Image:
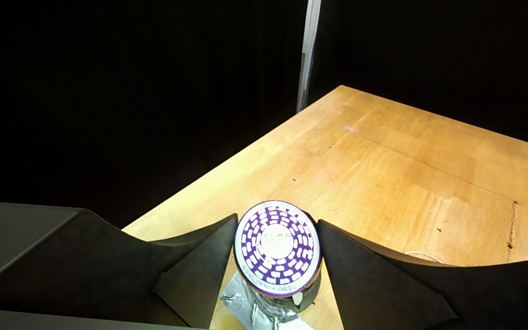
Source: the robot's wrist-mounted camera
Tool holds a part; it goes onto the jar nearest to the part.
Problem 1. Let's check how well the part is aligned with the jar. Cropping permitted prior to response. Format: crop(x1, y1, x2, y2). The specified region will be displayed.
crop(140, 130, 340, 330)
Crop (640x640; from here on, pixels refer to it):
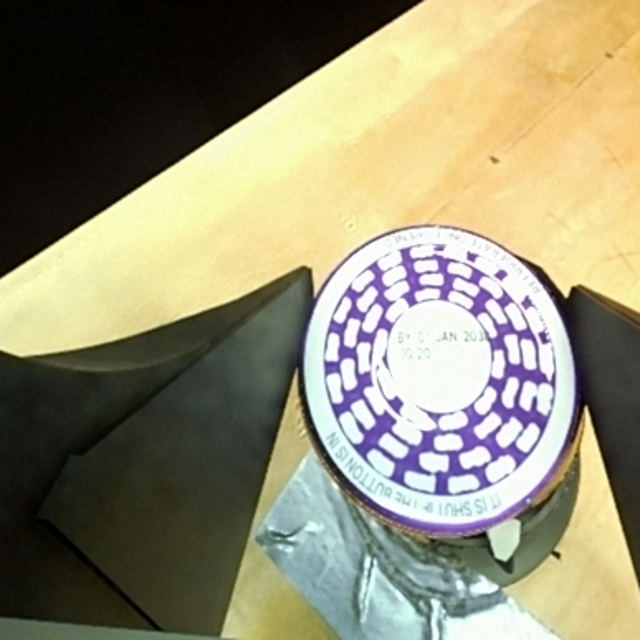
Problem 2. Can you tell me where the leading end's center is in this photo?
(435, 360)
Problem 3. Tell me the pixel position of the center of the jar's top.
(473, 346)
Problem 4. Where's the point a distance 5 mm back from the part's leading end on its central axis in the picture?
(438, 355)
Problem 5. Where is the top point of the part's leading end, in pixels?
(430, 232)
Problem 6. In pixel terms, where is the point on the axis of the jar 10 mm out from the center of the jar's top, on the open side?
(475, 334)
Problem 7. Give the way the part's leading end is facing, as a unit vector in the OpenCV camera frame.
[-0.06, 0.61, 0.79]
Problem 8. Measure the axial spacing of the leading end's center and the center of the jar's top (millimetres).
7.4
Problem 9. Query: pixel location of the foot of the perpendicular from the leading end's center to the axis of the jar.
(474, 337)
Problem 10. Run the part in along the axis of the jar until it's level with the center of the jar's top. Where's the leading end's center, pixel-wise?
(435, 368)
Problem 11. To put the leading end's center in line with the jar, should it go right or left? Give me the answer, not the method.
right
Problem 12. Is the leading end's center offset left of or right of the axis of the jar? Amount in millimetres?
10.1 mm left
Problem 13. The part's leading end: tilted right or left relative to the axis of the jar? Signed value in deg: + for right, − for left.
-6
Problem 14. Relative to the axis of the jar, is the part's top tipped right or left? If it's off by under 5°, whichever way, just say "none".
right
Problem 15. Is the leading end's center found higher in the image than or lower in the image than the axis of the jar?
lower
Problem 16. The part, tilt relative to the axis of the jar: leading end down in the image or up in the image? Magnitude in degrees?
2° up
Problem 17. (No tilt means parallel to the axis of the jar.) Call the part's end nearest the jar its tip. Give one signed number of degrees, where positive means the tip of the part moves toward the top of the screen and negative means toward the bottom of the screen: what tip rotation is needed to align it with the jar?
-2
